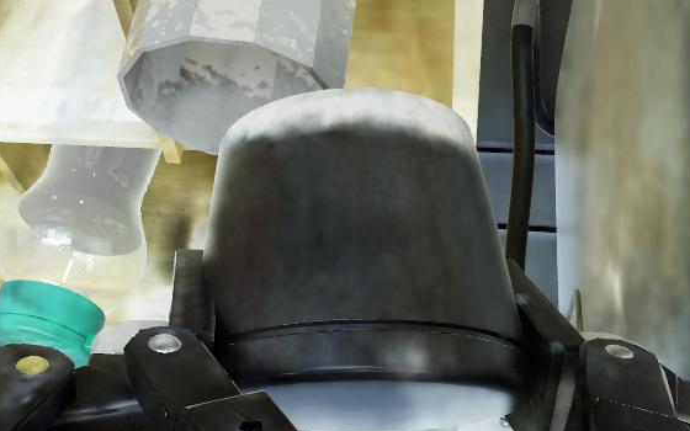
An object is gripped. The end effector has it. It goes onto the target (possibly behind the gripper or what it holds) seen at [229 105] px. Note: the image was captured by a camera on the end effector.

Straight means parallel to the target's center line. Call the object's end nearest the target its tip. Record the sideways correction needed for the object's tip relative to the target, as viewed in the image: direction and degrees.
Right, 8.7°
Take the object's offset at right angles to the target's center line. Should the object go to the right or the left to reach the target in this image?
The left
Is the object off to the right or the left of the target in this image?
The right
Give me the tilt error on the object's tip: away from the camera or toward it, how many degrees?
Toward the camera, 2.4°
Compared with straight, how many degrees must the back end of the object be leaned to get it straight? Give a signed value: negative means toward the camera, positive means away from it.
-2.4°
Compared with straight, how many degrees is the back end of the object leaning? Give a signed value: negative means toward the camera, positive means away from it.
+2.4°
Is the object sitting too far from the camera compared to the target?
No
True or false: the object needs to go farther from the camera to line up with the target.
True
